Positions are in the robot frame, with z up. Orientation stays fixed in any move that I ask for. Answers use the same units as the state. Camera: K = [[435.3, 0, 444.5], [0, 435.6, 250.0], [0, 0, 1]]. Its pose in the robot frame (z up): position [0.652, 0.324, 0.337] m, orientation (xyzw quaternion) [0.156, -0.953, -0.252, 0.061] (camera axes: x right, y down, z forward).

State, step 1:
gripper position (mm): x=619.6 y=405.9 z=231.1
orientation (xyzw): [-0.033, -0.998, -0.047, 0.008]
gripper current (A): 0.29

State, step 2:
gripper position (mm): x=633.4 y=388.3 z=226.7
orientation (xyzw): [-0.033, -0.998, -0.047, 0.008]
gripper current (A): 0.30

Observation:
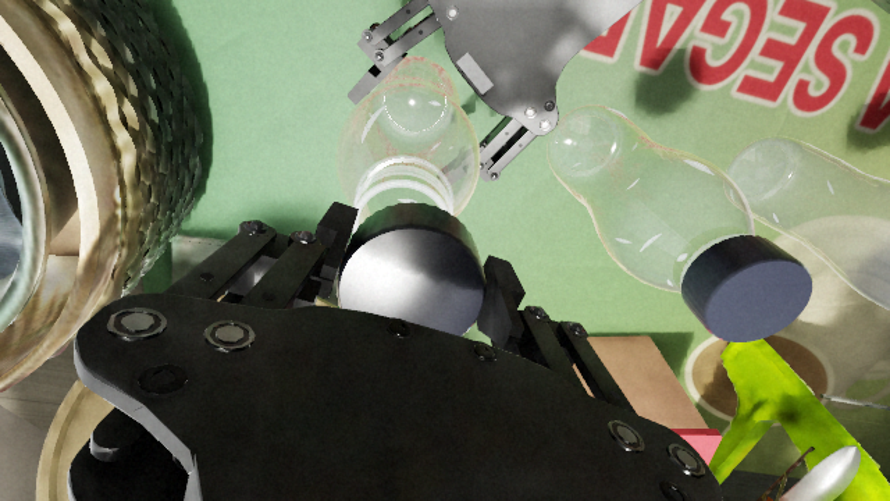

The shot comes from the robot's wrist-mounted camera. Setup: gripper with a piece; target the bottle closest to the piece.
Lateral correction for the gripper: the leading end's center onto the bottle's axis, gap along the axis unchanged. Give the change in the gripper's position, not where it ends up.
x=4.9 y=-2.6 z=0.0
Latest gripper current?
0.30 A
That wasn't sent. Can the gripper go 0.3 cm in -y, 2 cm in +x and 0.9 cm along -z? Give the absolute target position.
x=653.4 y=385.3 z=217.7
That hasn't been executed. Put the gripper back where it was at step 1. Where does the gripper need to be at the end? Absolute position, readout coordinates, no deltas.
x=619.6 y=405.9 z=231.1
